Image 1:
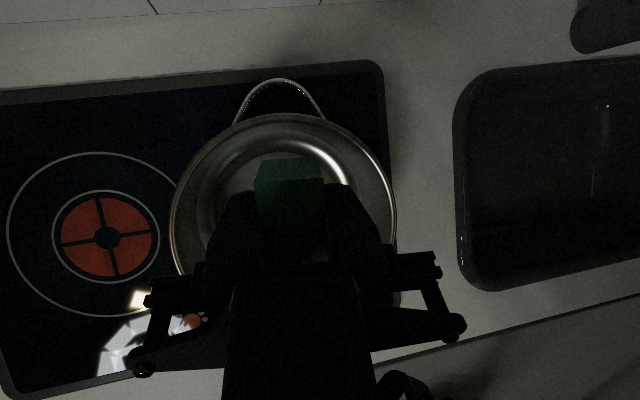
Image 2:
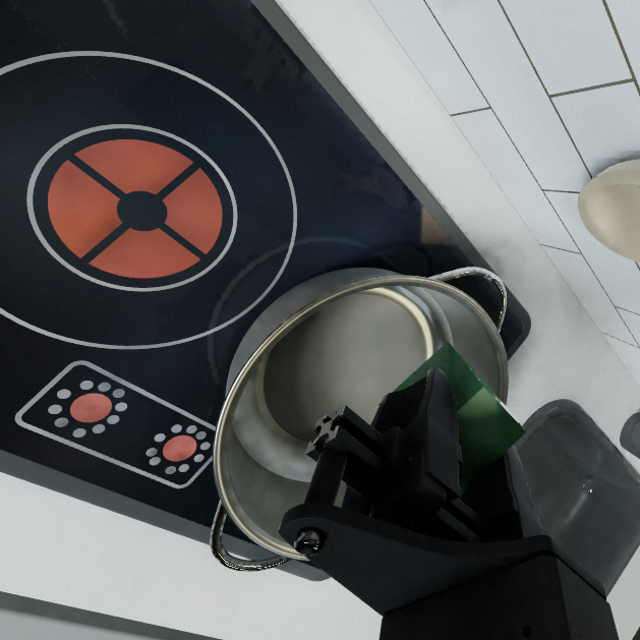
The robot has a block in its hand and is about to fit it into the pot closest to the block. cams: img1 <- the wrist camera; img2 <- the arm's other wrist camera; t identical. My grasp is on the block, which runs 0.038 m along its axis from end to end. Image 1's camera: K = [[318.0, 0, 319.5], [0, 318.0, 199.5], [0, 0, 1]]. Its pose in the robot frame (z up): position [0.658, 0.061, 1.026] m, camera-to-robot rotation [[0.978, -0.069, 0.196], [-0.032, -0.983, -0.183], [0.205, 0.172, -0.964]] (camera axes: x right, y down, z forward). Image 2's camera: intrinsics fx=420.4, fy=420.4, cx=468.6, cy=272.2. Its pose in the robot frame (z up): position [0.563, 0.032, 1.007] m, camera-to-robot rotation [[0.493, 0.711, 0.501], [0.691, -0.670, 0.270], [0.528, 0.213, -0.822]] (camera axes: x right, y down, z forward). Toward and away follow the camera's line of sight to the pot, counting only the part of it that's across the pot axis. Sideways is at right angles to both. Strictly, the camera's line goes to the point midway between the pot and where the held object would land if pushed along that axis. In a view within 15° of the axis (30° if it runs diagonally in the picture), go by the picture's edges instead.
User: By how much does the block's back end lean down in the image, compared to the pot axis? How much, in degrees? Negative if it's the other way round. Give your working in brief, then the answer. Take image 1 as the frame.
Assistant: Leading end at [292, 193]
30 mm back along its center line: [292, 216]
If it were straight, that would be at [300, 204]
The difference has a component of 11.7 px down in the image
At about 2.37 px/mm, that's 11.7 / 2.37 = 4.9 mm
Its back end leans asin(4.9 / 30) = 9° that way, so its leading end points up in the image
=> 9
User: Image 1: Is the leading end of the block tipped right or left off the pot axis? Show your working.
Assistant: Leading end at [292, 193]
30 mm back along its center line: [292, 216]
If it were straight, that would be at [300, 204]
The difference has a component of 8.1 px left
At about 2.41 px/mm, that's 8.1 / 2.41 = 3.4 mm
Its back end leans asin(3.4 / 30) = 7° that way, so its leading end points right
=> right
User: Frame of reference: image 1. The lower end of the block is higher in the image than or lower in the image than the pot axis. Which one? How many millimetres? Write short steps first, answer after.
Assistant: Leading end at [292, 193], pot at [291, 230]
Gap along the axis ≈ 6.2 mm
Pushed straight in, it lands at [290, 191]
Its miss has a component of 38.9 px up in the image
Scale that way ≈ 1.86 px/mm
Offset = 38.9 / 1.86 = 20.9 mm
=> higher, 20.9 mm
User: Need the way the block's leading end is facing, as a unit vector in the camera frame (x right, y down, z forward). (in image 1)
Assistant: [-0.09, -0.34, 0.94]
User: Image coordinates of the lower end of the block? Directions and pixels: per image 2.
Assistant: [433, 391]
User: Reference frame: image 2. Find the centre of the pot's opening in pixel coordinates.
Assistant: [388, 422]
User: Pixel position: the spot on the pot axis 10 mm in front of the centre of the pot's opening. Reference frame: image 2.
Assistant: [398, 435]
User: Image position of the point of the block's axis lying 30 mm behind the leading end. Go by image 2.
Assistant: [457, 434]
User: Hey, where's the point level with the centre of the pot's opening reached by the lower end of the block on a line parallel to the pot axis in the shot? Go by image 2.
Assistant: [427, 385]
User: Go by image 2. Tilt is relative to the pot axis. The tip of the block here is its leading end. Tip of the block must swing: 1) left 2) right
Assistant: 1
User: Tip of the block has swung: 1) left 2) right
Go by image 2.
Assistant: 2
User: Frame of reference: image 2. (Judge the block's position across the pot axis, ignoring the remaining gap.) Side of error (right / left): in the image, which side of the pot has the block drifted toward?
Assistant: Right
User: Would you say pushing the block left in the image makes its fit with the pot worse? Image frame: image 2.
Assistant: No
